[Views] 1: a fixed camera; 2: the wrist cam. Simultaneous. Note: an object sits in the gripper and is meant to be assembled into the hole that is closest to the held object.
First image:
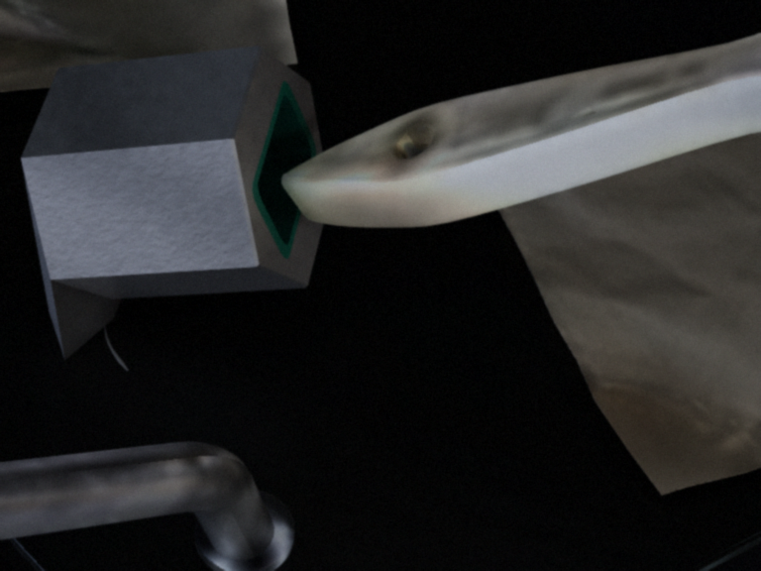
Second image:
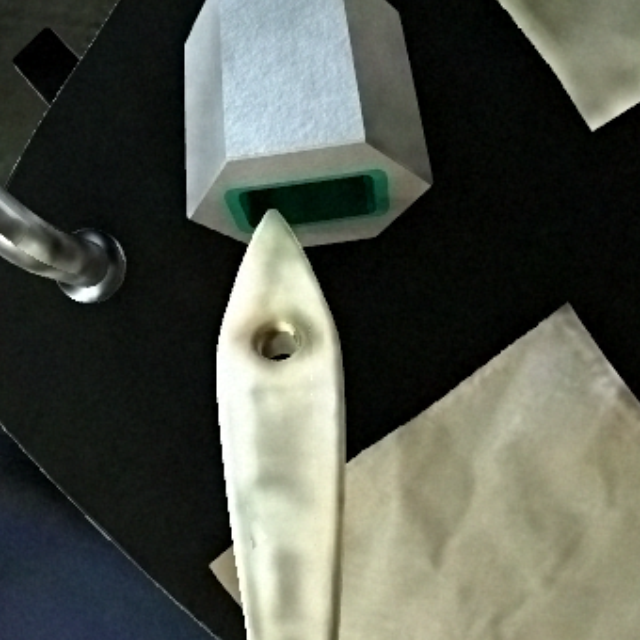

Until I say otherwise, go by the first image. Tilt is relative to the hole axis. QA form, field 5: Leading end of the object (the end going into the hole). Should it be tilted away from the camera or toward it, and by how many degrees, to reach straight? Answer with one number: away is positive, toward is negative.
-8.5°

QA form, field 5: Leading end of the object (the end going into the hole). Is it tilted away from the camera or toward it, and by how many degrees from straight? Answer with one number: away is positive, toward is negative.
8.5°

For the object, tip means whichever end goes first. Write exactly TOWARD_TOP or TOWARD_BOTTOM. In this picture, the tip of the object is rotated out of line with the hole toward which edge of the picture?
TOWARD_BOTTOM

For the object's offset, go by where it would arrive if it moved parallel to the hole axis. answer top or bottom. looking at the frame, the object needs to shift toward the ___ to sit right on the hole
top

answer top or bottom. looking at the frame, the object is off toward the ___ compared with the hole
bottom

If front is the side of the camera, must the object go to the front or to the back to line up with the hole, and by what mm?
To the back, 4.5 mm.

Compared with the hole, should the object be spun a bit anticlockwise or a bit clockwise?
anticlockwise

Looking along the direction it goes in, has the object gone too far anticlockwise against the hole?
No

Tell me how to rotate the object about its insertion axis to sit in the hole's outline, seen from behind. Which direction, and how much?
Counterclockwise, 3.5 degrees
